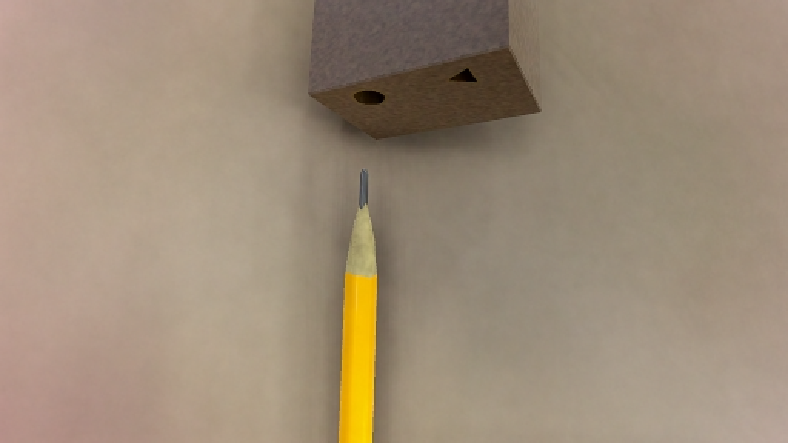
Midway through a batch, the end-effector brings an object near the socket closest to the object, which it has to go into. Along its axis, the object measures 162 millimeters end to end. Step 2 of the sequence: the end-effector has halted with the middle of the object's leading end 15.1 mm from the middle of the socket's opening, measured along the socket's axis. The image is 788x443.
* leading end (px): (364, 169)
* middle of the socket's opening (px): (369, 97)
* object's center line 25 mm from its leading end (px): (361, 271)
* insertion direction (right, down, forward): [0.03, -0.98, 0.19]
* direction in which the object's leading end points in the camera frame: [0.02, -0.98, 0.18]
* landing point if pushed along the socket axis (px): (367, 111)
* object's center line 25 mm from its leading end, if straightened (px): (359, 271)
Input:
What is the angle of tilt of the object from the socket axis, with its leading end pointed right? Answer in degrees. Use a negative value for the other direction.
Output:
-0.7
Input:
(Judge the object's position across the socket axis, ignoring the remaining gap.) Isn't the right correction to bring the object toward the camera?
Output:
Yes
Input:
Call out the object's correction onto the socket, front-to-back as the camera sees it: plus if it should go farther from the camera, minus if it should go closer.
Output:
-8 mm
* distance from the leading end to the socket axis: 8 mm
